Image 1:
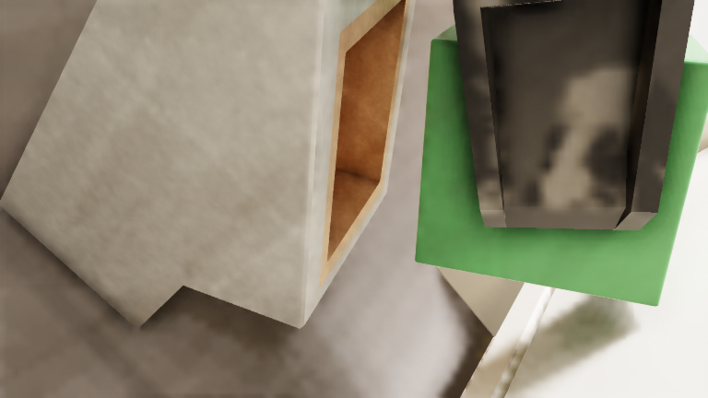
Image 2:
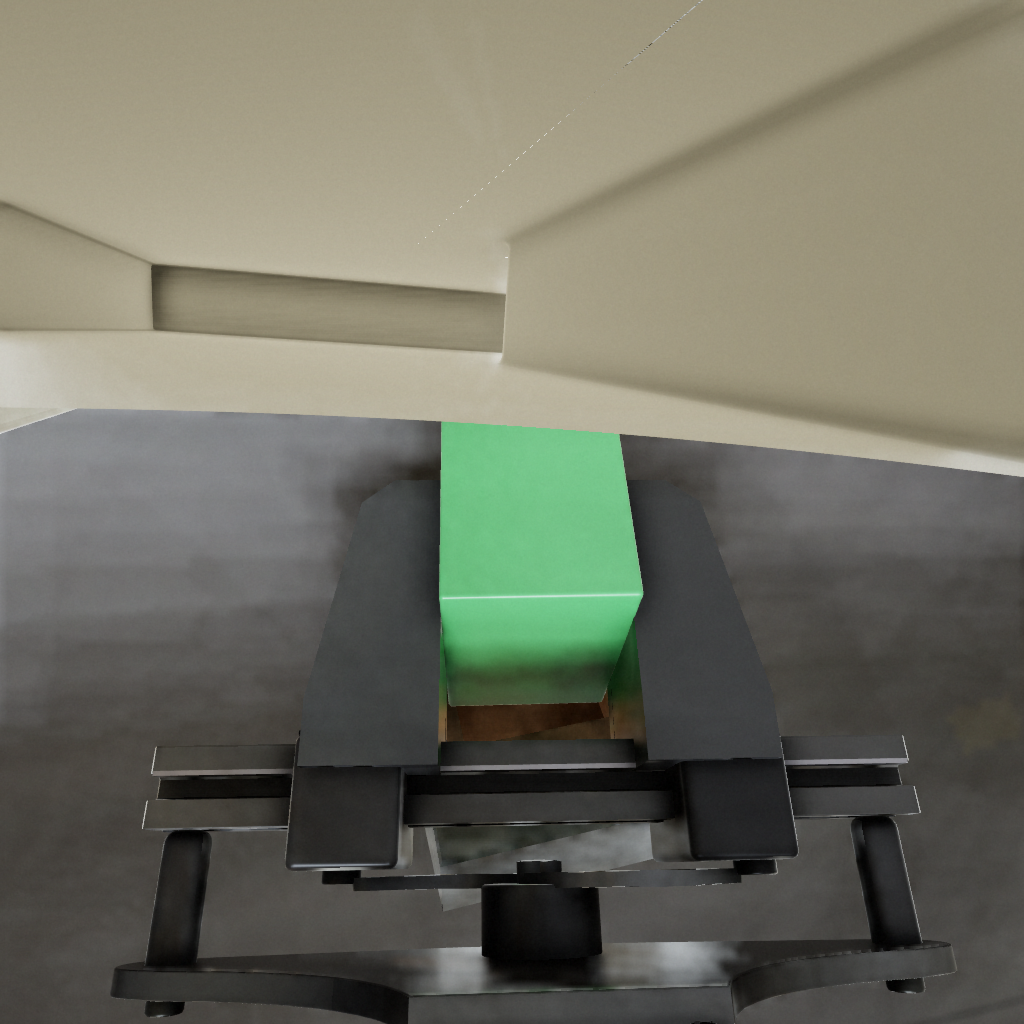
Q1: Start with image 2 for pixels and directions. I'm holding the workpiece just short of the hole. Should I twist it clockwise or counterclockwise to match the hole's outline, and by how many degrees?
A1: Counterclockwise, 11 degrees.
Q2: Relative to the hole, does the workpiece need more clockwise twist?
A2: No.
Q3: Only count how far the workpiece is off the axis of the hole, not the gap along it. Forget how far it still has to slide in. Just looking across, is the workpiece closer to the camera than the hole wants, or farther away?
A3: closer
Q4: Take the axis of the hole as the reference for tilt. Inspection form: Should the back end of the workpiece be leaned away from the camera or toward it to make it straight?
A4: The back end should be leaned 8° away from the camera.
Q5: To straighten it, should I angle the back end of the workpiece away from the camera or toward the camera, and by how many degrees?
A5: Away from the camera, 8 degrees
